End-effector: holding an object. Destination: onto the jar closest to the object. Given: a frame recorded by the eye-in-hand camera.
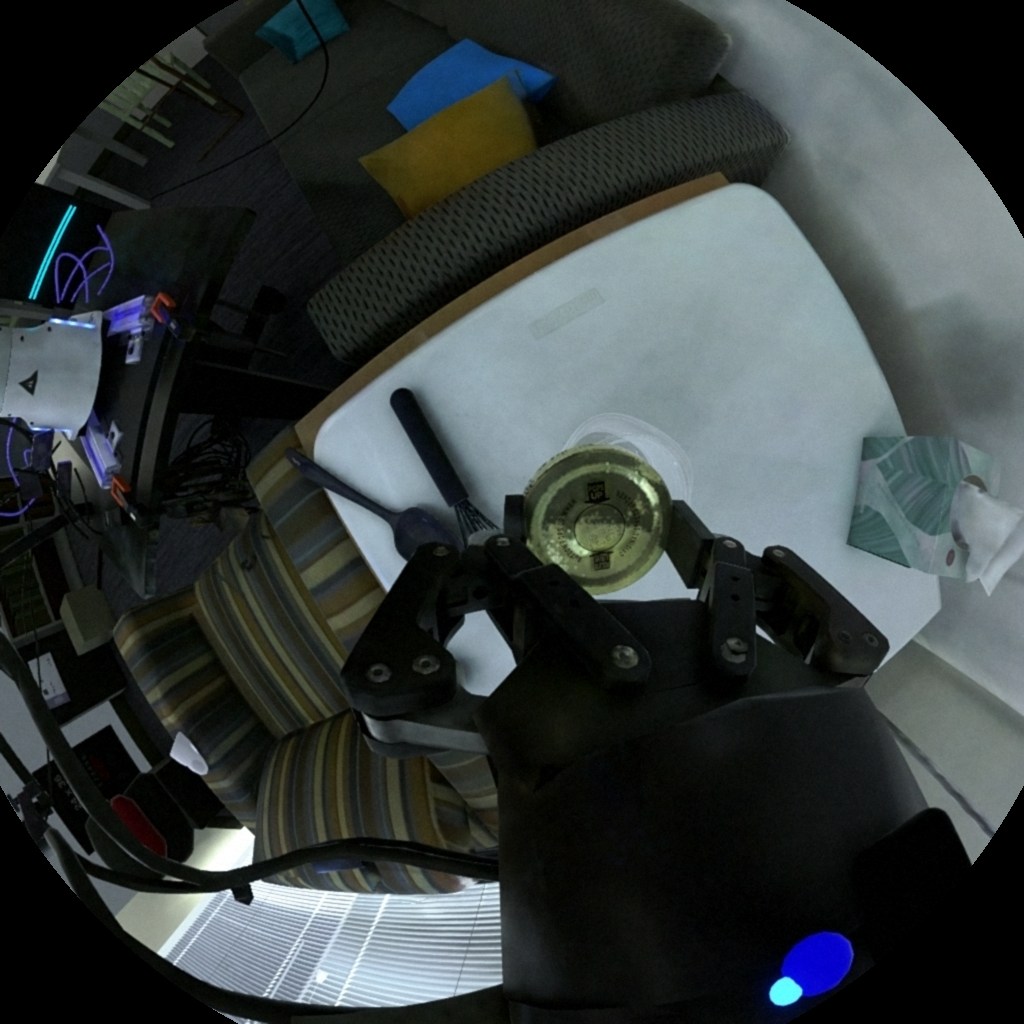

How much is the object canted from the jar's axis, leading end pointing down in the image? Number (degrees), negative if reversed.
-13
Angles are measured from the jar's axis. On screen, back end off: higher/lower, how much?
Lower, 13°
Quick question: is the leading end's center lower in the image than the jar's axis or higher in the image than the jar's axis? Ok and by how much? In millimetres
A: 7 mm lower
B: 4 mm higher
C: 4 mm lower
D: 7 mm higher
A
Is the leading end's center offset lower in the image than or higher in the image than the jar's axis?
lower
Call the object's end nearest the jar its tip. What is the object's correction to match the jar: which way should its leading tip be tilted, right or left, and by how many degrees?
Right, 8 degrees
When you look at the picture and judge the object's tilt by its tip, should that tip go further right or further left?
The tip should go further right.
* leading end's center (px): [594, 518]
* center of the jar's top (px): [633, 497]
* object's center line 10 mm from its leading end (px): [598, 527]
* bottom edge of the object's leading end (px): [587, 583]
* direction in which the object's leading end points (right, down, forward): [-0.01, -0.37, 0.93]
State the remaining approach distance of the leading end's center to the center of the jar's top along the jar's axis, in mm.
Hard to tell from nearly end-on: about 17 to 37 mm. A look from the side would help.
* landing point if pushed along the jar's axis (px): [591, 511]
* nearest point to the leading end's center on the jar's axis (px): [640, 502]
